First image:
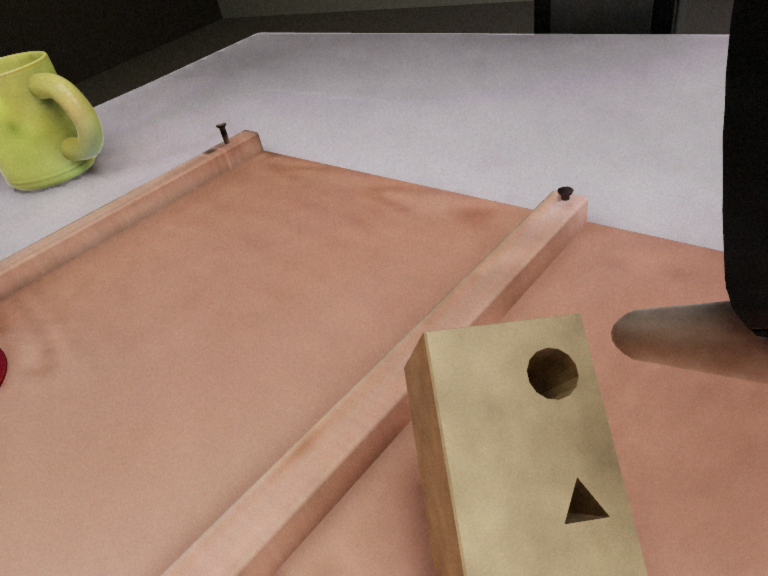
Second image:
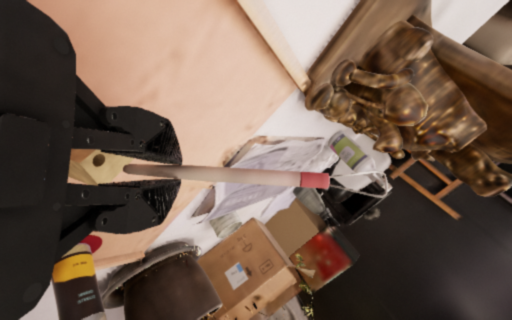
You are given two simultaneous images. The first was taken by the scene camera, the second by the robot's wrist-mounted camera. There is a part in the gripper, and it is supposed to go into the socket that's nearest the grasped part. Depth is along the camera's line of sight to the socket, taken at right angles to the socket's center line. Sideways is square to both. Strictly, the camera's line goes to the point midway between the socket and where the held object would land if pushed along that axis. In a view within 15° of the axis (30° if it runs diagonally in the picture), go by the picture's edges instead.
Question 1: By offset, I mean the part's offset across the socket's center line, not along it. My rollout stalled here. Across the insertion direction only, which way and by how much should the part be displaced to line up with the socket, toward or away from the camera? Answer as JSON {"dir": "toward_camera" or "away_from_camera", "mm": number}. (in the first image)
{"dir": "toward_camera", "mm": 2.6}
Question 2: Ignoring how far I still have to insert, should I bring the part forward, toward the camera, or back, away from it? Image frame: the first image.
I should bring it forward.
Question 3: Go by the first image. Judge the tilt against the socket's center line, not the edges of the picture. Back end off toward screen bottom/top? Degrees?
Toward screen bottom, 16°
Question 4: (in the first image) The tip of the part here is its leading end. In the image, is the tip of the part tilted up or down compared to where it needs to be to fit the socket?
up
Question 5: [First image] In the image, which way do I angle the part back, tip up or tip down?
Tip down
